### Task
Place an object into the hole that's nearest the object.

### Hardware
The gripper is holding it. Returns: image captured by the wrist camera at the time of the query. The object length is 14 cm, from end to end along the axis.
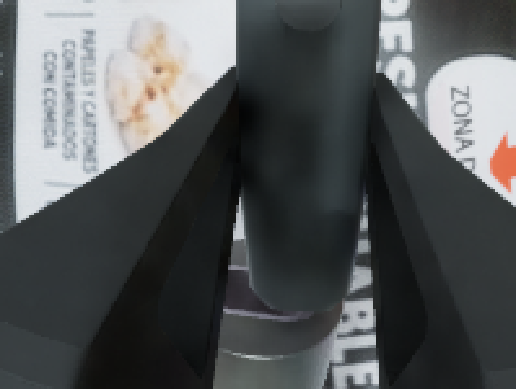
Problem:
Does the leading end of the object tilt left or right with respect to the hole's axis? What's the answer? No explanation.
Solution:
Right
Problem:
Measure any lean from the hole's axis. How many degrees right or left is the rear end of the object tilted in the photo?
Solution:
4.6° left.
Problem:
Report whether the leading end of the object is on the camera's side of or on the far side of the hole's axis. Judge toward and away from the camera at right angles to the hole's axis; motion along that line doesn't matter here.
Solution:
Camera's side
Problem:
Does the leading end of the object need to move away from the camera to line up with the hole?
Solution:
Yes
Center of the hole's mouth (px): (260, 292)
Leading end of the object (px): (300, 298)
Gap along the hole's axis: 7.0 mm
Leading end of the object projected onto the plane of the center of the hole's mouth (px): (297, 312)
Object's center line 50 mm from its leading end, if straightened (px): (323, 155)
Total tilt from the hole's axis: 4.7°
